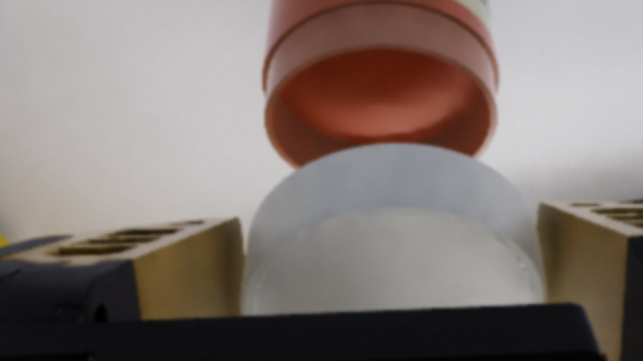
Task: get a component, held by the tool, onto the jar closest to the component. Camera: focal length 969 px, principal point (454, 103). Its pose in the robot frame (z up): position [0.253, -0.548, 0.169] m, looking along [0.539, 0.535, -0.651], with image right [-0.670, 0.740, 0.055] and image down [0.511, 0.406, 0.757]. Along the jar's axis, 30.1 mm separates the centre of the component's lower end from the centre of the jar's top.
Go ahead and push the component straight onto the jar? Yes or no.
No. Tilt the component's rear end 10 deg away from the camera, pivoting on its leading end. Shift the component 2.1 mm left. Then slide it straight on.

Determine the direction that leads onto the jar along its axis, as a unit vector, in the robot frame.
[0.00, 0.00, -1.00]

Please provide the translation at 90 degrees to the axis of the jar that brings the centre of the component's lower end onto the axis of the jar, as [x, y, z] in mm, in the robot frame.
[1.0, -1.9, 0.0]

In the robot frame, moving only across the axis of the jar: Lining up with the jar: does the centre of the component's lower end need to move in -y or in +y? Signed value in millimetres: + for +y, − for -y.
-1.9
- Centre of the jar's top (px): (382, 124)
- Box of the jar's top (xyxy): [263, 43, 497, 193]
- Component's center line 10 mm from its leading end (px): (395, 290)
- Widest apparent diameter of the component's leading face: 289 px
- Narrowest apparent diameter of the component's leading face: 196 px
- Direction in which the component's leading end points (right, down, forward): [-0.07, -0.63, 0.77]
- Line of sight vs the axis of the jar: 50 deg
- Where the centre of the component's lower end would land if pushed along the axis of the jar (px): (392, 126)
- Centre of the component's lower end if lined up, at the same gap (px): (383, 248)
